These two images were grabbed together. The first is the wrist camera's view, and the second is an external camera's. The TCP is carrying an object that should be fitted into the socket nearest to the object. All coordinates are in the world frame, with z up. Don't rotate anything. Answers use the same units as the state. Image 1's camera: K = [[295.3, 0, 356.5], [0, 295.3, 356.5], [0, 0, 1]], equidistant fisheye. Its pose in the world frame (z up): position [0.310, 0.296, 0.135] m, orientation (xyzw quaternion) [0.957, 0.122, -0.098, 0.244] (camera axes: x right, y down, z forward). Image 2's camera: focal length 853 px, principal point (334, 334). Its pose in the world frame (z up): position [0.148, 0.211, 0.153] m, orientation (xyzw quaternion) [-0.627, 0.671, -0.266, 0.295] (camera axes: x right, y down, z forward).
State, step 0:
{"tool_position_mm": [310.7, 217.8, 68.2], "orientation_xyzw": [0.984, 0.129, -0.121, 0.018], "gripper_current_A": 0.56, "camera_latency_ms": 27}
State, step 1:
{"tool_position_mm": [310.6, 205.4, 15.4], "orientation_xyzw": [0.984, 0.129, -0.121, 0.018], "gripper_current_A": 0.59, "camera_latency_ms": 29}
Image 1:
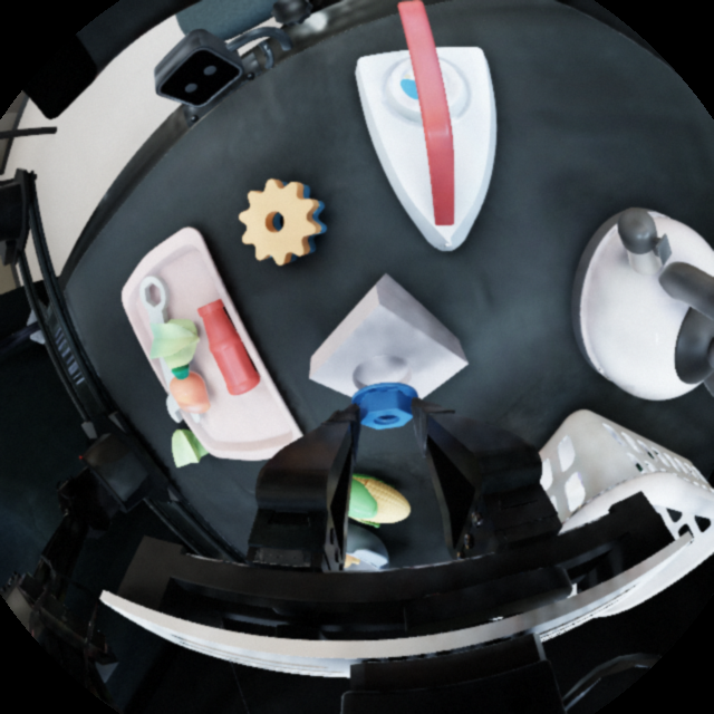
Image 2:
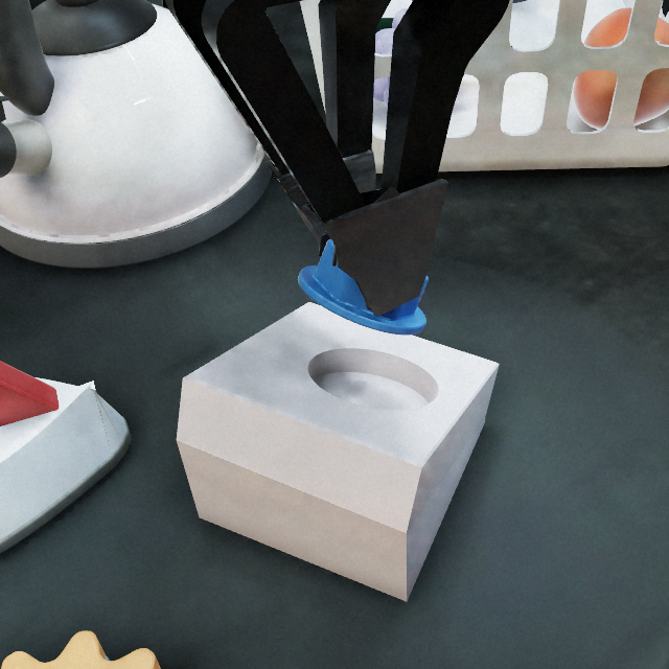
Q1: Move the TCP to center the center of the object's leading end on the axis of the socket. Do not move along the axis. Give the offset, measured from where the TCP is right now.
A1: [2.3, -7.2, -2.7]
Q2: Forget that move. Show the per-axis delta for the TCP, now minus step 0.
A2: [-0.1, -12.4, -52.8]
